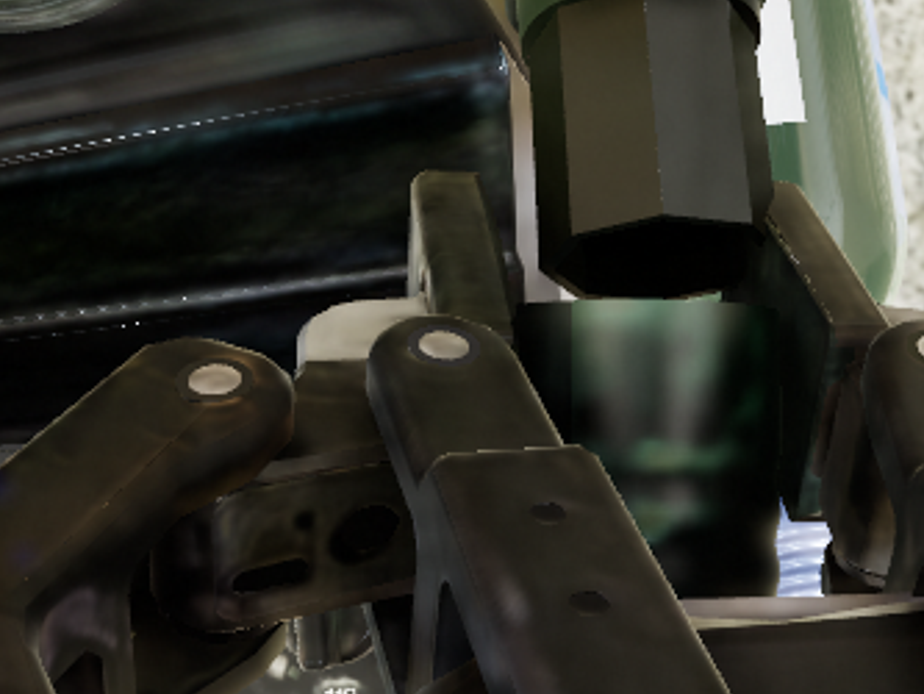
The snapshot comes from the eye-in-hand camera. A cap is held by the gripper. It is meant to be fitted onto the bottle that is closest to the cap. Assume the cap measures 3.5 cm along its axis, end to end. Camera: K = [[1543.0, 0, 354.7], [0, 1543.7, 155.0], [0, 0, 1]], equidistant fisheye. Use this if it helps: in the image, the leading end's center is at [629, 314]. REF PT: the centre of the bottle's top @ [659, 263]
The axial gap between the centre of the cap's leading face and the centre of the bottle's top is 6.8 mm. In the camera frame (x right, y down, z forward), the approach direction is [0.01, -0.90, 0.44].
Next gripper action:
Swing the cap's rear end 4° right and 14° towards the camera, pivoting on its leading end. Move the cap 3.5 mm right and 3.8 mm away from the camera. Then guide it straight on.
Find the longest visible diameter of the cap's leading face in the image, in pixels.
302 px
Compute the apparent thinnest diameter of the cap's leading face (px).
30 px
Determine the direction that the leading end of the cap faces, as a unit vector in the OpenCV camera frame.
[0.03, -0.98, 0.20]
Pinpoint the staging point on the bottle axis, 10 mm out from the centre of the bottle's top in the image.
[666, 353]
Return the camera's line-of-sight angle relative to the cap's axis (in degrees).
84°
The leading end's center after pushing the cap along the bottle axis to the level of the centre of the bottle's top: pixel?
[625, 252]
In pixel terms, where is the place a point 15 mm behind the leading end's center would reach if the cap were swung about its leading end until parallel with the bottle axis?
[637, 458]
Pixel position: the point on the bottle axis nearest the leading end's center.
[664, 324]
